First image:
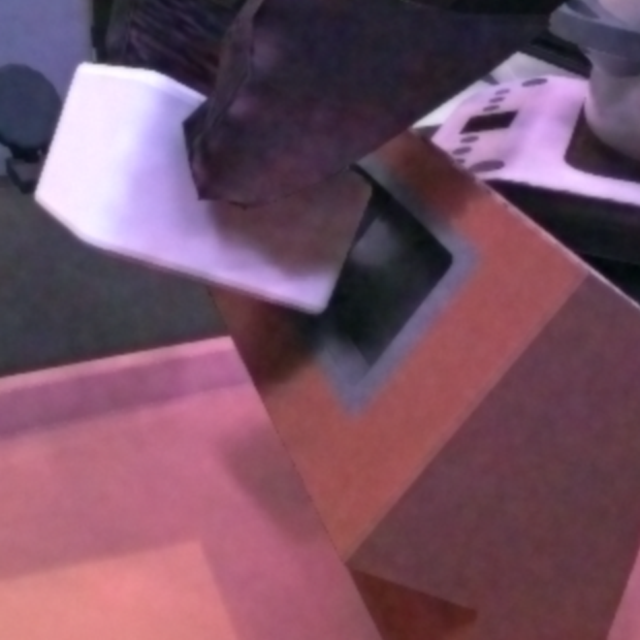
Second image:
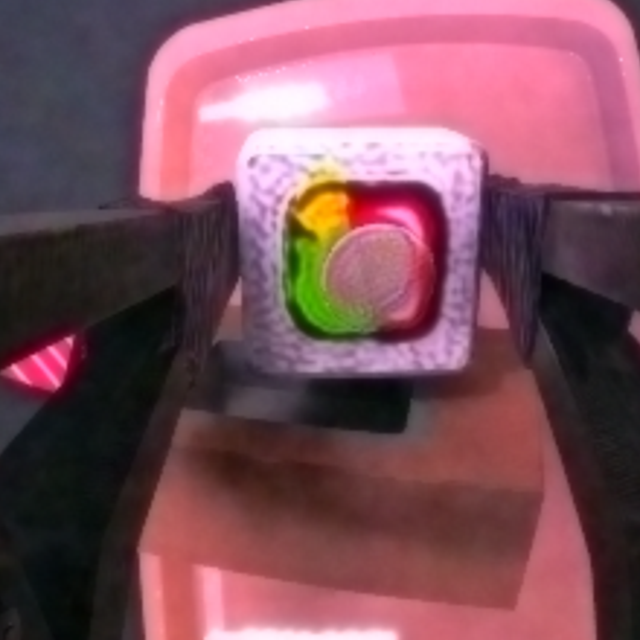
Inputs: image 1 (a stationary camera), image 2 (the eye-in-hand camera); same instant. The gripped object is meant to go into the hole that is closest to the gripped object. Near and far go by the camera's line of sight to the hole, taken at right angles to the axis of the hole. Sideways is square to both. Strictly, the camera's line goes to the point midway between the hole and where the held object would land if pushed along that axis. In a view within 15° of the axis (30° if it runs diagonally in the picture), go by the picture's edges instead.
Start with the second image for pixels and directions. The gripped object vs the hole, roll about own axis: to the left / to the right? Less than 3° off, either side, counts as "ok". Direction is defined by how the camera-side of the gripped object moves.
Right
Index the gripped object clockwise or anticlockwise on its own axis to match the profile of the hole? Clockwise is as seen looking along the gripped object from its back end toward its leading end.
Clockwise
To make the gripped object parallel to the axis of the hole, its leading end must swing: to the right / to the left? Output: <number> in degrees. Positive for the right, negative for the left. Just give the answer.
1
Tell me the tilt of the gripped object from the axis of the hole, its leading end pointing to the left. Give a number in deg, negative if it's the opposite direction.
1
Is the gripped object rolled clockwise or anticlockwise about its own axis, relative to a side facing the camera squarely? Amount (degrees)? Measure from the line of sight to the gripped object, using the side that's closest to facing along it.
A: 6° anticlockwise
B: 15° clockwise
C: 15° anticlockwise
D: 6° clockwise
A
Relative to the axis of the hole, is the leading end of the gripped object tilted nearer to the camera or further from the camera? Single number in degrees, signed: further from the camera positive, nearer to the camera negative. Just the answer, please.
-8
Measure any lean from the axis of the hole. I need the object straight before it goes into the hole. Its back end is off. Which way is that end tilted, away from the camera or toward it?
Away from the camera.
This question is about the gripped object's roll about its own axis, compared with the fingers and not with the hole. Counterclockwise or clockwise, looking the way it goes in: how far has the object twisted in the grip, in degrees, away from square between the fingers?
counterclockwise, 6 degrees
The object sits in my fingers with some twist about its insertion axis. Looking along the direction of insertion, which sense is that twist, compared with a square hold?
Counterclockwise
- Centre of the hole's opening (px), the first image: (354, 265)
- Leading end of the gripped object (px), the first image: (301, 231)
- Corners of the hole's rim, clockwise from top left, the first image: (355, 158), (457, 258), (353, 391), (275, 270)
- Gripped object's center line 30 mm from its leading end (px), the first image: (131, 163)
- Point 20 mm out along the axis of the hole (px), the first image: (255, 205)
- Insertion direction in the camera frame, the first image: [0.75, 0.36, 0.56]
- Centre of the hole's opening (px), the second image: (300, 383)
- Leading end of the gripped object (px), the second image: (355, 355)
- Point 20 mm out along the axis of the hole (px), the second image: (298, 281)
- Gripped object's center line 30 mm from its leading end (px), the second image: (359, 182)
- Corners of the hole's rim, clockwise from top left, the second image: (217, 338), (418, 359), (404, 436), (171, 406)
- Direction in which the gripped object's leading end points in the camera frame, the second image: [0.01, 0.96, 0.27]
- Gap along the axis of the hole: 6 mm
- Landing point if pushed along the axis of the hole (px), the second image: (355, 384)
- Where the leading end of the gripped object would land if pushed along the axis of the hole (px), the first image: (328, 247)
